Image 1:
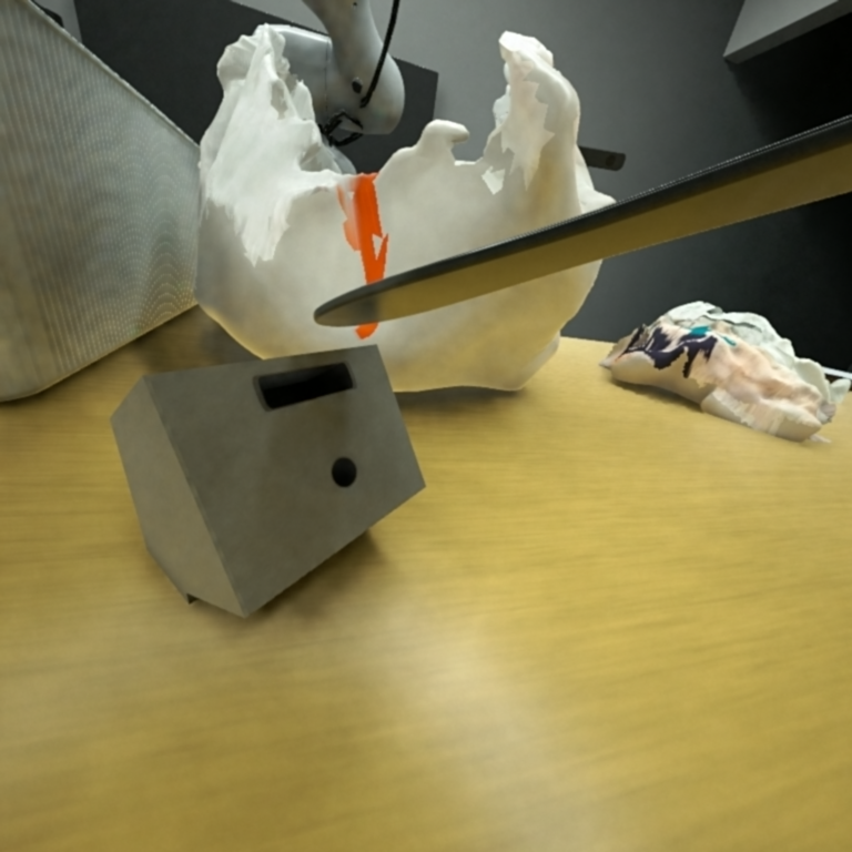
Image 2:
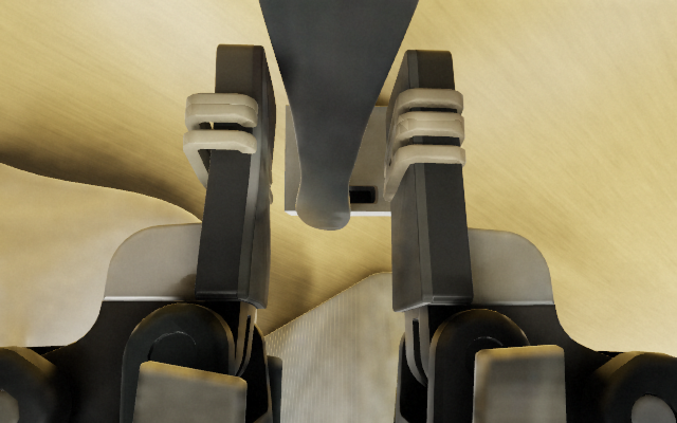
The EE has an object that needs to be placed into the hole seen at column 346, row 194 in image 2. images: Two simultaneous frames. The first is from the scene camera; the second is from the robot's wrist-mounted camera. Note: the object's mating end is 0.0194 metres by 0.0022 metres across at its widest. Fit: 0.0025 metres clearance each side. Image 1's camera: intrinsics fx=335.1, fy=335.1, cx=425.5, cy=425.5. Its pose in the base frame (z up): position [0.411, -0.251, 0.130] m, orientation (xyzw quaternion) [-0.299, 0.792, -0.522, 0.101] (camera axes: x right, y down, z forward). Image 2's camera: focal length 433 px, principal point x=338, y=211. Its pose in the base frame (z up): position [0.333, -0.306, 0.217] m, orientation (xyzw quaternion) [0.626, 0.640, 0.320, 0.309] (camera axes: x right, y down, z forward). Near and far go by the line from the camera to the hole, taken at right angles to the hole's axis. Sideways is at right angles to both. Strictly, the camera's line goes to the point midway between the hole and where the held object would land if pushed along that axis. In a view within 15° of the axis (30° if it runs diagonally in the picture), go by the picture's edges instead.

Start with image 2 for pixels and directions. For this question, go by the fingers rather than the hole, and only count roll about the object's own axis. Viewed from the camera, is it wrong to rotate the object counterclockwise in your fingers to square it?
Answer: No
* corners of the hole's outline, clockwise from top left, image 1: x=255, y=377, x=345, y=361, x=354, y=387, x=268, y=410
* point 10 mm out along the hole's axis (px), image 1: x=336, y=370
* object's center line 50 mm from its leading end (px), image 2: x=324, y=192
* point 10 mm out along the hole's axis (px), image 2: x=347, y=192
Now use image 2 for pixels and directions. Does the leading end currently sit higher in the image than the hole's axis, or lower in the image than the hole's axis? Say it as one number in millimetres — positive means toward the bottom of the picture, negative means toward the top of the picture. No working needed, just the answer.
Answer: 14.0
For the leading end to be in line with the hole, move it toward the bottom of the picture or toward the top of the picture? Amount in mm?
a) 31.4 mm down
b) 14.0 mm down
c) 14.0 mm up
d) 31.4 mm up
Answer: c
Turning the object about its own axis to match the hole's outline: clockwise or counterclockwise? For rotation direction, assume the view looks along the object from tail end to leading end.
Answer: counterclockwise
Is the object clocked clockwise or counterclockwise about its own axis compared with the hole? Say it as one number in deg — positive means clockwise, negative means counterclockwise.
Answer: 9.2
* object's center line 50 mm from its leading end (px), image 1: x=512, y=264
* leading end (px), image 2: x=322, y=227
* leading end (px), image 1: x=325, y=322
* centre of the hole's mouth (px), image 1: x=311, y=383
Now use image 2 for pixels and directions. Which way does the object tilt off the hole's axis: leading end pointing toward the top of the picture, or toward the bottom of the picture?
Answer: down
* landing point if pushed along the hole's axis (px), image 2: x=322, y=227
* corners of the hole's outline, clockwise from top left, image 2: x=317, y=185, x=375, y=186, x=375, y=203, x=317, y=202
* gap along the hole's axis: 0.5 mm
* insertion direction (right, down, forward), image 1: [-0.75, 0.19, 0.63]
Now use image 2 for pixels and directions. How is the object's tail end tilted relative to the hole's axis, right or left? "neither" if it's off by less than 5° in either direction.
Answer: neither
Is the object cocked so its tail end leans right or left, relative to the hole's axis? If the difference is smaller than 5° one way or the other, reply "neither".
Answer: neither
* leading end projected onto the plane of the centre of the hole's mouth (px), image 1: x=324, y=323
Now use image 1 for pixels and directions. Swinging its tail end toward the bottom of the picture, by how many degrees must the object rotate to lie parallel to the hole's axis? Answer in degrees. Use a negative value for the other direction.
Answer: -10.1
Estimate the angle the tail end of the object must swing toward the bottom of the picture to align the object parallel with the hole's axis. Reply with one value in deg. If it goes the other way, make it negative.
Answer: -10.1
